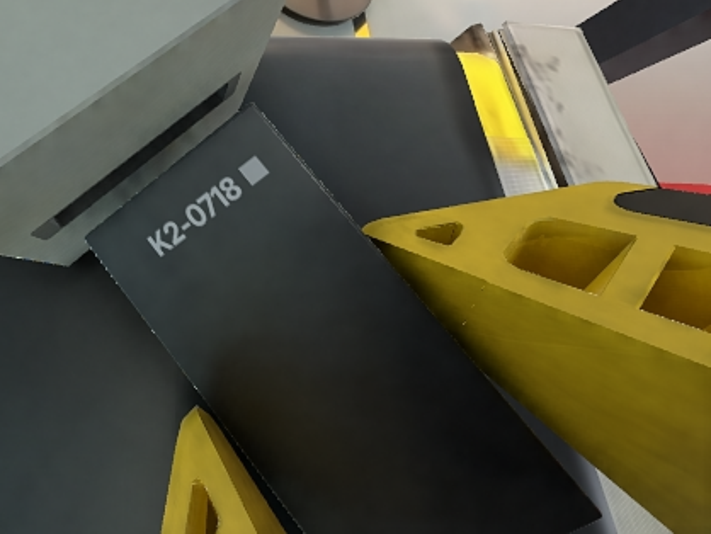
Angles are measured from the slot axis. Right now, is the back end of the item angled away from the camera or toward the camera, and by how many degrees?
Away from the camera, 12 degrees
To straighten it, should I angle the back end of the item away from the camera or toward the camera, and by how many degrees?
Toward the camera, 12 degrees
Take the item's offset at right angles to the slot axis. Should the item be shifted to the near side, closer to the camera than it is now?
No
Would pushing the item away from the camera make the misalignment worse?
No
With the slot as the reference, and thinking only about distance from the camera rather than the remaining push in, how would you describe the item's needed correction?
Further from the camera
